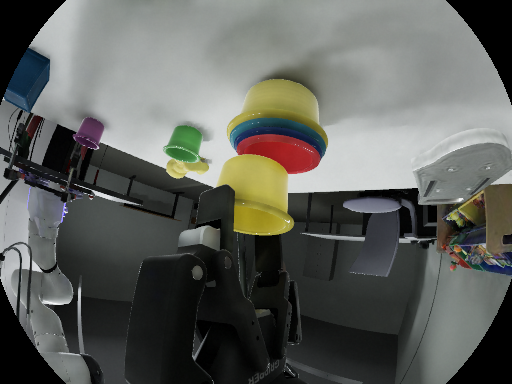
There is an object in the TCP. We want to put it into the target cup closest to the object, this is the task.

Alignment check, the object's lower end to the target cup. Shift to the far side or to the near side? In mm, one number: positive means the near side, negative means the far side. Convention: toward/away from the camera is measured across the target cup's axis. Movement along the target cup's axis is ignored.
-0.9
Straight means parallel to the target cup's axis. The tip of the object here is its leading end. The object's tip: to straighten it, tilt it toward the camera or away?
Toward, by 14°.
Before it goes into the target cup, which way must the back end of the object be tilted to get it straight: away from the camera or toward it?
The back end must be tilted 14° away from the camera.
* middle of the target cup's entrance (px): [277, 159]
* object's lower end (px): [255, 173]
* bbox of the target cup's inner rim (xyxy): [243, 142, 312, 172]
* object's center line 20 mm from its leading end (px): [251, 196]
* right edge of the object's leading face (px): [286, 178]
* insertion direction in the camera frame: [0.16, -0.96, 0.23]
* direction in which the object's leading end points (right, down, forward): [0.15, -0.87, 0.46]
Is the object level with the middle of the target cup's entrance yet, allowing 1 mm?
no
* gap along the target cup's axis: 15.2 mm
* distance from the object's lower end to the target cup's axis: 16.3 mm
